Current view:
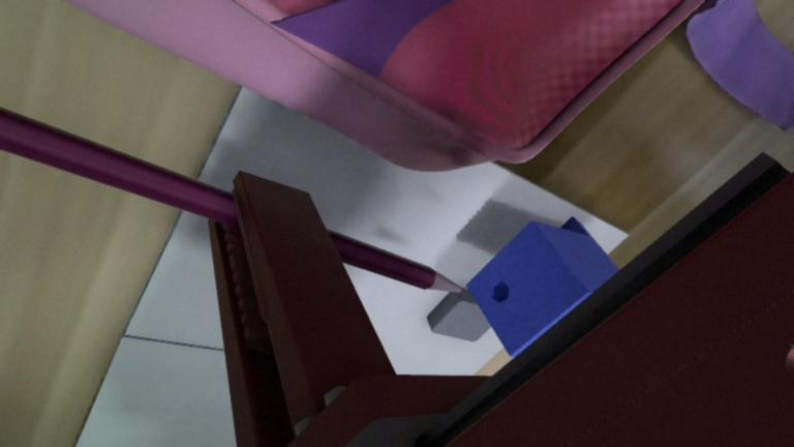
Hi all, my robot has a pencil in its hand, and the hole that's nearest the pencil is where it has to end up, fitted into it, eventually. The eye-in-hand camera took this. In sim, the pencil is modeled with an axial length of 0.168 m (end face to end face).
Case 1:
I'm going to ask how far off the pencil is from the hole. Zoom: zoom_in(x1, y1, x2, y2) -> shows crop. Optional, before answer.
zoom_in(390, 230, 520, 360)
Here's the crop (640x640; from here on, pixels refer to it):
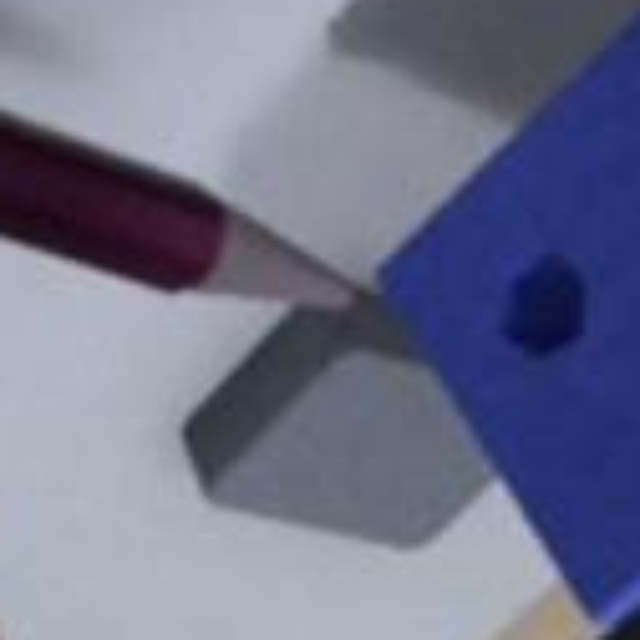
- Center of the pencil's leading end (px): [380, 307]
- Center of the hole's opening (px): [539, 301]
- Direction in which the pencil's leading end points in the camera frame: [0.75, 0.32, 0.58]
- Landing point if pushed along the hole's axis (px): [539, 316]
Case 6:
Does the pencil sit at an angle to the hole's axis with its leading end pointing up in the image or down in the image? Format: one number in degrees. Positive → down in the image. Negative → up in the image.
11
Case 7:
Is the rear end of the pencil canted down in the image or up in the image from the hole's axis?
Up
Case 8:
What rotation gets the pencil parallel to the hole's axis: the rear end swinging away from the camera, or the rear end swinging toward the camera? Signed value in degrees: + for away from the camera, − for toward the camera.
-5
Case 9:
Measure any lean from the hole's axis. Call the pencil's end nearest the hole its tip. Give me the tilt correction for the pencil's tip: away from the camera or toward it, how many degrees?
Away from the camera, 5°
